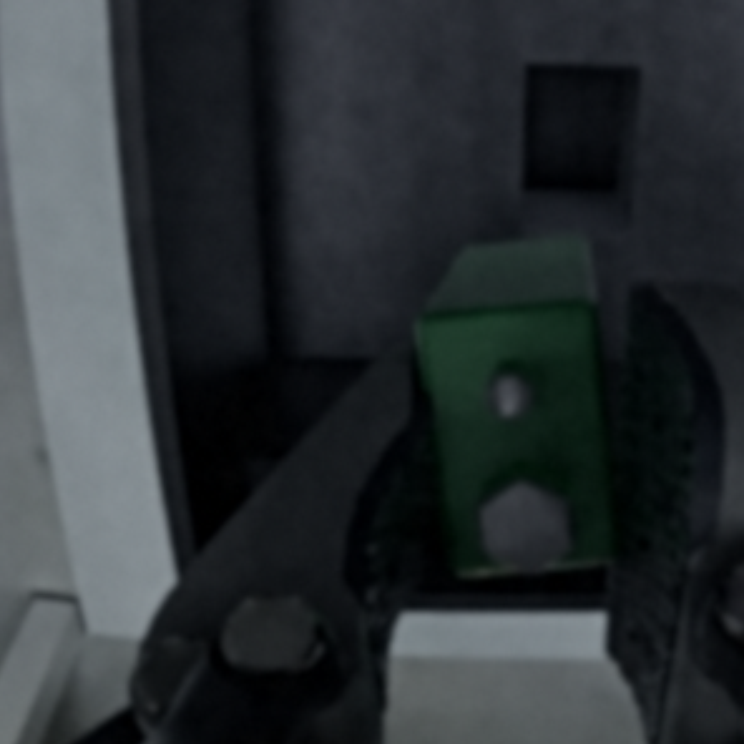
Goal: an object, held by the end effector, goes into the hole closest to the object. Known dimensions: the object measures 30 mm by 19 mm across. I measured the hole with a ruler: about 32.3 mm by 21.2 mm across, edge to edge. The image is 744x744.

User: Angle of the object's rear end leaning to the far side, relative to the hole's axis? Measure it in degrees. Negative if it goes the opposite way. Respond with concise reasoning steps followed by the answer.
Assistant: If it were straight, the object would be seen about 26° from end-on
It's seen about 13° from end-on
Its rear end leans 26 - 13 = 13° to the near side, so its leading end points to the far side
Answer: -13
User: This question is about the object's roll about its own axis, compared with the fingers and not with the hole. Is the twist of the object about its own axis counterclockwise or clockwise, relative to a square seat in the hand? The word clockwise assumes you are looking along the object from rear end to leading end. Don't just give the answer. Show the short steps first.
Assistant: Across its leading end, its midline runs from (470, 345) to (596, 332)
Square in the fingers, that would run from (469, 338) to (596, 339)
So it's rolled about 7° counterclockwise
Answer: counterclockwise
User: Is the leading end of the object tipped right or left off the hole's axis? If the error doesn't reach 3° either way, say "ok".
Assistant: ok
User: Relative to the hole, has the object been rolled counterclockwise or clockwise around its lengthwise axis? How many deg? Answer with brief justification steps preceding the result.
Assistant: Across its leading end, its midline runs from (470, 345) to (596, 332)
Matched to the hole, that would run from (469, 336) to (596, 341)
So it's rolled about 8° counterclockwise
Answer: 8° counterclockwise
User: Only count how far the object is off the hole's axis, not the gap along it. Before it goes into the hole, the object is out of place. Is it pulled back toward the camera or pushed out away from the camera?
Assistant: Pushed out
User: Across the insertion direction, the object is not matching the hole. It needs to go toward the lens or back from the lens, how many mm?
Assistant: Toward the lens, 14.1 mm.
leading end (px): (533, 339)
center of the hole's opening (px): (579, 149)
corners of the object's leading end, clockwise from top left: (458, 246), (586, 233), (606, 428), (482, 440)
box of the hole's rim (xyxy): [518, 62, 642, 233]
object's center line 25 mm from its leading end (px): (527, 383)
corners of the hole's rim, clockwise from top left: (524, 62), (642, 65), (631, 233), (518, 231)
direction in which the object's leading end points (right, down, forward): [-0.01, -0.16, 0.99]
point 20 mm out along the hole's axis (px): (588, 183)
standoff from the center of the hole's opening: 45.4 mm
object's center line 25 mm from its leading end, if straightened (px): (540, 424)
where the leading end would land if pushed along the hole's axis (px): (524, 231)
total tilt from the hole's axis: 14°
